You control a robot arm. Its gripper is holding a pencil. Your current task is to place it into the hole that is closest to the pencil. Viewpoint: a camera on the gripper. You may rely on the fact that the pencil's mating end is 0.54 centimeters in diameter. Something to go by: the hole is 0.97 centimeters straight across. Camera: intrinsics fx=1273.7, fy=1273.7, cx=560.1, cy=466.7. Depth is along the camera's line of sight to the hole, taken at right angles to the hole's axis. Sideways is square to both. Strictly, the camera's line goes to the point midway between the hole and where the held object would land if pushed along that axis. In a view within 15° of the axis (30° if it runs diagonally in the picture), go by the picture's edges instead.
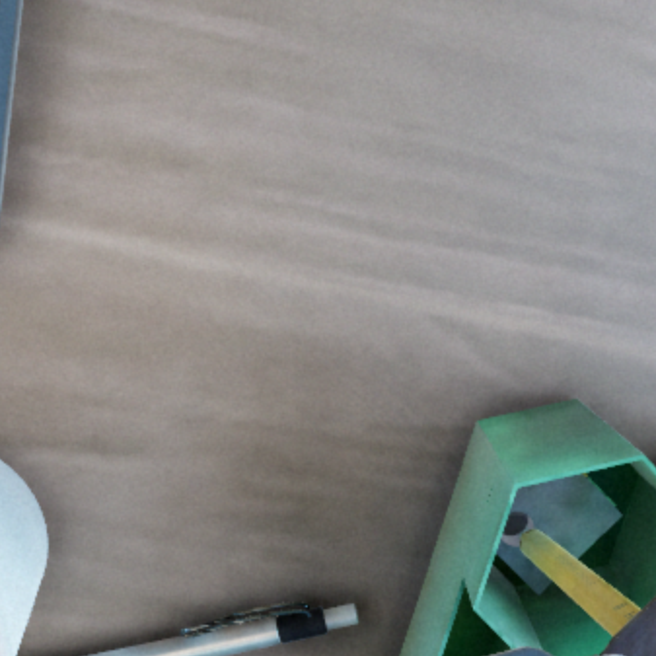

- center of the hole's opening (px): [516, 528]
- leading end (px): [522, 533]
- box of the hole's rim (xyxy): [498, 511, 534, 546]
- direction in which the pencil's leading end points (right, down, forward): [-0.21, -0.10, 0.97]
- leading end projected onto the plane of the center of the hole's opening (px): [515, 522]
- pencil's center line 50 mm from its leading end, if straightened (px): [552, 587]

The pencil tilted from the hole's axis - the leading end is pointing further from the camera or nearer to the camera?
further

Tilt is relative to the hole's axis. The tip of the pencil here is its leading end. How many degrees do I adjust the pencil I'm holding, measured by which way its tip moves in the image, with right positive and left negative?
5°

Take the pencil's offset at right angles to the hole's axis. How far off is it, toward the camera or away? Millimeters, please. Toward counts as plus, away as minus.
+1.7 mm

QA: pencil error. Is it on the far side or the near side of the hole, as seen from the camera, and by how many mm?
Near side, 1.7 mm
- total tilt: 6 deg
